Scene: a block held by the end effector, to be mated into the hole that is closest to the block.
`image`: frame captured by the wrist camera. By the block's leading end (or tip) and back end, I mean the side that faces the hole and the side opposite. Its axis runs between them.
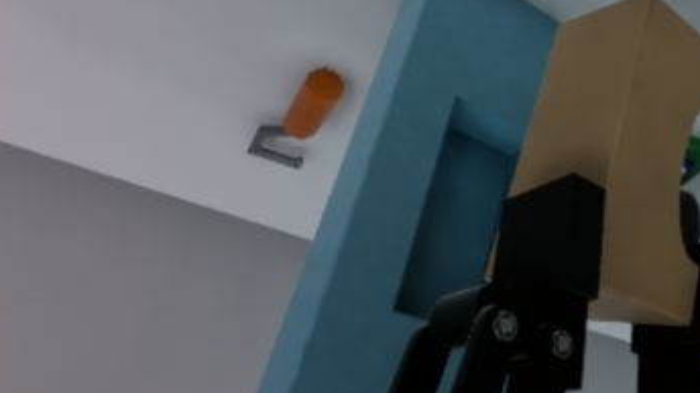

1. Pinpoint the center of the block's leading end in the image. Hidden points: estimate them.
(572, 169)

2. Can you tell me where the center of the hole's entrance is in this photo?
(476, 214)

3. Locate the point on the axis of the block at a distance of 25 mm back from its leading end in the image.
(657, 155)

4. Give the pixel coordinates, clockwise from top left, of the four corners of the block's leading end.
(557, 24), (640, 86), (587, 320), (481, 279)

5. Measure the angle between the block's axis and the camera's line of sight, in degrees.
42.9°

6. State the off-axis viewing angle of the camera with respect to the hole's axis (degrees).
33.6°

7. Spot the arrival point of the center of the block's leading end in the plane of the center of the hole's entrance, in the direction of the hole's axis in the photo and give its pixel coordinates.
(470, 211)

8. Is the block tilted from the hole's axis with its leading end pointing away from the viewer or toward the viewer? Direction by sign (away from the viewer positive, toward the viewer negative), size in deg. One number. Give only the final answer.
0.0

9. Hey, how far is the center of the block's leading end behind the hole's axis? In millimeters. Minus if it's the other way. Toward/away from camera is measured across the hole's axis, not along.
-2

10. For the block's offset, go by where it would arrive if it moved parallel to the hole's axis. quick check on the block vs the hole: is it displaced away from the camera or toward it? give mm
toward the camera, 2 mm

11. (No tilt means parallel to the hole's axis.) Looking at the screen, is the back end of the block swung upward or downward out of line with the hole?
downward

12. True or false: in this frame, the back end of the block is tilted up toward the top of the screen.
False

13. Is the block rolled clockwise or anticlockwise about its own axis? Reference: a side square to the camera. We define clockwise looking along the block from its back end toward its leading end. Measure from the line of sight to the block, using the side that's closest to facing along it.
clockwise
